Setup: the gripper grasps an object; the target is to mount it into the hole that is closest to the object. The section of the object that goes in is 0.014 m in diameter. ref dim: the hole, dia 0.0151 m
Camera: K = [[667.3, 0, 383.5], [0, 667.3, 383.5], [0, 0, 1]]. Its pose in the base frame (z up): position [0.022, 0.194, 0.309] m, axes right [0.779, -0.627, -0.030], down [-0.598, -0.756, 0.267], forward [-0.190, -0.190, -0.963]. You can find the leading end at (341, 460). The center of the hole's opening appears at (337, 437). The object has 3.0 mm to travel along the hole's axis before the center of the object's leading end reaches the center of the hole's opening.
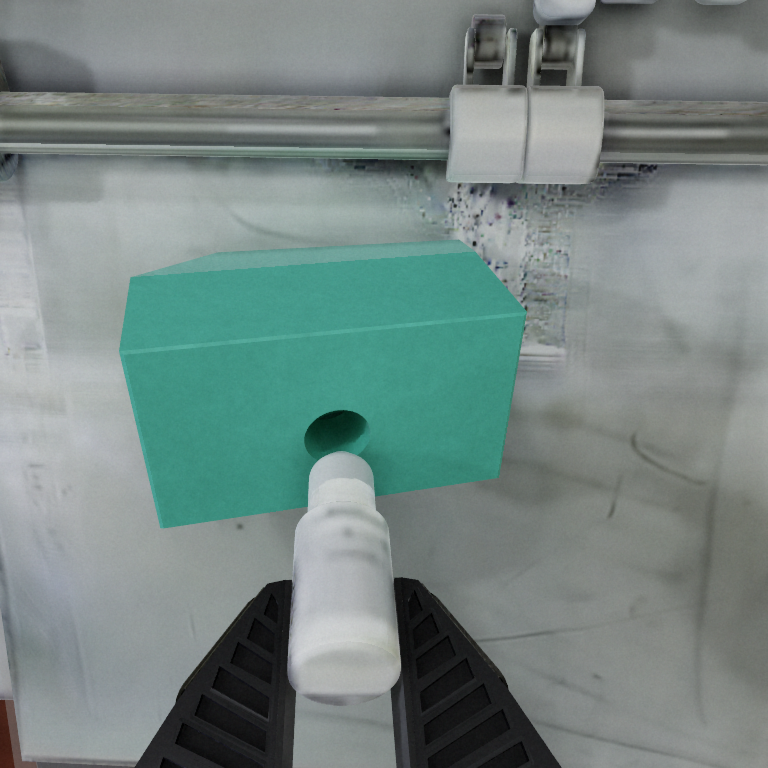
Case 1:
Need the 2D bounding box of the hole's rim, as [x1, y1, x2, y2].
[304, 410, 370, 462]
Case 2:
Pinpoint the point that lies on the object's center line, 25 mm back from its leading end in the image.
(342, 547)
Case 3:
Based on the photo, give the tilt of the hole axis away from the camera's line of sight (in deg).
40
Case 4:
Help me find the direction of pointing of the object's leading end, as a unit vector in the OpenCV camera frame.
[-0.06, -0.58, 0.81]
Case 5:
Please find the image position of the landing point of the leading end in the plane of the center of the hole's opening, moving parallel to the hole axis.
(338, 452)
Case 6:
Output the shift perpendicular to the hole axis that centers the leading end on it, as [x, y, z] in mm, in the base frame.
[2.7, 3.3, 1.5]
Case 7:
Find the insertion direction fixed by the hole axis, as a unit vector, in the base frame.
[0.00, 0.42, -0.91]
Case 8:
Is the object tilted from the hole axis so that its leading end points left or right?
Right
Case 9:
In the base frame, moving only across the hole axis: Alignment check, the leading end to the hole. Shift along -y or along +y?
+y
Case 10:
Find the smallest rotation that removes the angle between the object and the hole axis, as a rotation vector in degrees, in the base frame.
[5, 8, 4]
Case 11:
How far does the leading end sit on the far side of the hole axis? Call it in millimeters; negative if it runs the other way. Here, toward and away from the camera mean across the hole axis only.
4.4
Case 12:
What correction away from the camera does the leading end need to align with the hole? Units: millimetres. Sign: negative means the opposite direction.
-4.4
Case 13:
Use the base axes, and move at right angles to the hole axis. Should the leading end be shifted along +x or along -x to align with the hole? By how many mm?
2.7 mm +x
